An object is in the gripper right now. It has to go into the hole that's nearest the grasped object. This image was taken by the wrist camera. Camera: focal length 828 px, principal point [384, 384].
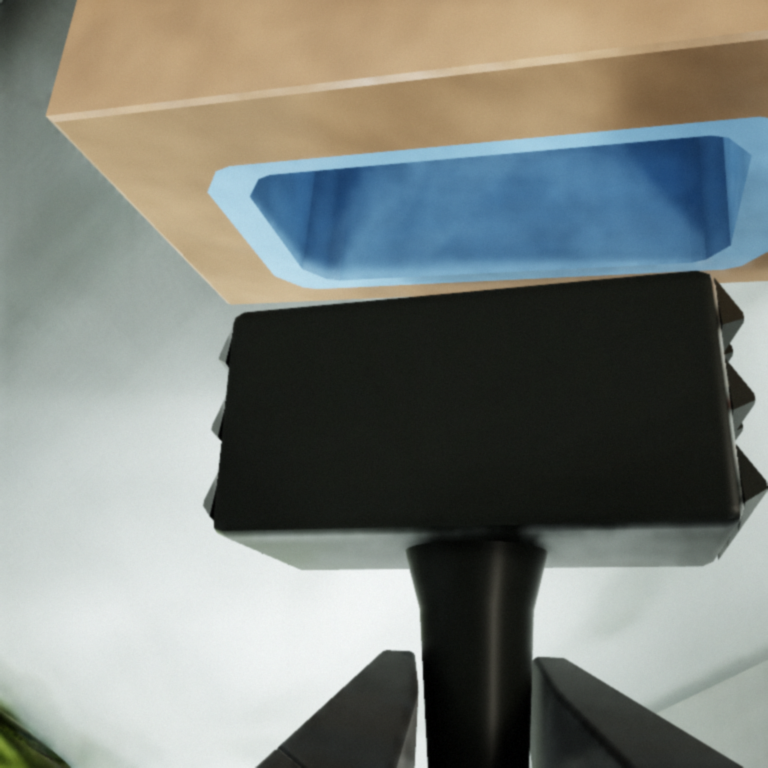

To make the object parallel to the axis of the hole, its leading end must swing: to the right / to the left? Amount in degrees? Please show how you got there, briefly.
Leading end at [473, 335]
50 mm back along its center line: [477, 724]
If it were straight, that would be at [454, 723]
The difference has a component of 23.7 px to the right
At about 8.56 px/mm, that's 23.7 / 8.56 = 2.8 mm
Its tail end leans asin(2.8 / 50) = 3° that way, so its leading end points to the left
=> right, 3°
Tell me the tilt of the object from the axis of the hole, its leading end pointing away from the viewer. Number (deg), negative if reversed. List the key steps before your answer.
If it were straight, the object would be seen about 66° from end-on
It's seen about 66° from end-on
Its tail end leans 66 - 66 = 0°
=> 0
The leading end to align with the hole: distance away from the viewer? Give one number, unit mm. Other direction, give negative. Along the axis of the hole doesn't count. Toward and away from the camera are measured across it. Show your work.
Leading end at [473, 335], hole at [491, 221]
Gap along the axis ≈ 18.5 mm
Pushed straight in, it lands at [479, 219]
Its miss has a component of 1.0 px toward the viewer
Scale that way ≈ 3.65 px/mm
Offset = 1.0 / 3.65 = 0.3 mm
=> 0.3
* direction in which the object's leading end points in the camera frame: [0.03, -0.93, 0.36]
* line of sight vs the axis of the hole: 58°
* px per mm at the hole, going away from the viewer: 3.6
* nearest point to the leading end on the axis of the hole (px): [486, 336]
